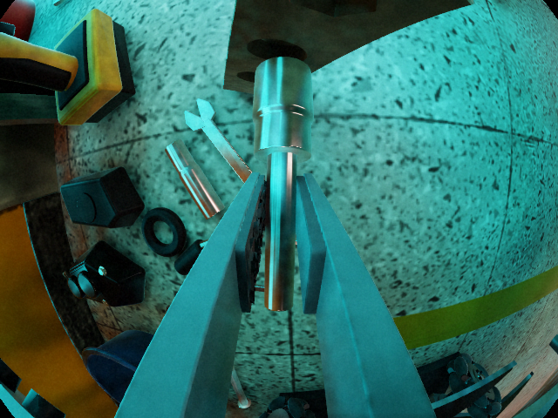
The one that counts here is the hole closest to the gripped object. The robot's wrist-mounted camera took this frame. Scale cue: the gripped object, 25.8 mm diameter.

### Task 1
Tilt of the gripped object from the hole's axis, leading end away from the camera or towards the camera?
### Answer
Away

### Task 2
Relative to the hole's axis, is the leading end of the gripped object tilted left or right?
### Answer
Left

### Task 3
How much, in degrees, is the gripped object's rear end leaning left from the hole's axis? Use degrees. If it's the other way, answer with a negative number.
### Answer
-7

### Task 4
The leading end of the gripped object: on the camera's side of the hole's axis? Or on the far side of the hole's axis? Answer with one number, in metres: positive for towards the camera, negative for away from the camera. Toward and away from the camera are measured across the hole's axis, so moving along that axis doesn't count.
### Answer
-0.0025

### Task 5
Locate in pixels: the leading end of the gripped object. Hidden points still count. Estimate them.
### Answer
(283, 73)

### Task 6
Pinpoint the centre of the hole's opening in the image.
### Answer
(276, 51)

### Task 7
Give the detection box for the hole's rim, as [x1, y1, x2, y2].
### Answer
[246, 38, 307, 62]

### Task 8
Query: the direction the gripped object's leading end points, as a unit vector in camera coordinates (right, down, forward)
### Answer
[0.01, -1.00, 0.09]

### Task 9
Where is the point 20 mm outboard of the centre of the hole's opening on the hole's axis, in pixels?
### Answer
(269, 90)

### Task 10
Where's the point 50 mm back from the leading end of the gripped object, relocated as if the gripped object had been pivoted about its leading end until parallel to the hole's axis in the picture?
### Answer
(265, 176)

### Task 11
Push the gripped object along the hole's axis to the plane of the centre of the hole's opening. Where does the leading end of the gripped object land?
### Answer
(286, 55)

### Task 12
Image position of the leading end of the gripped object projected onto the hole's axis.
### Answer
(272, 70)
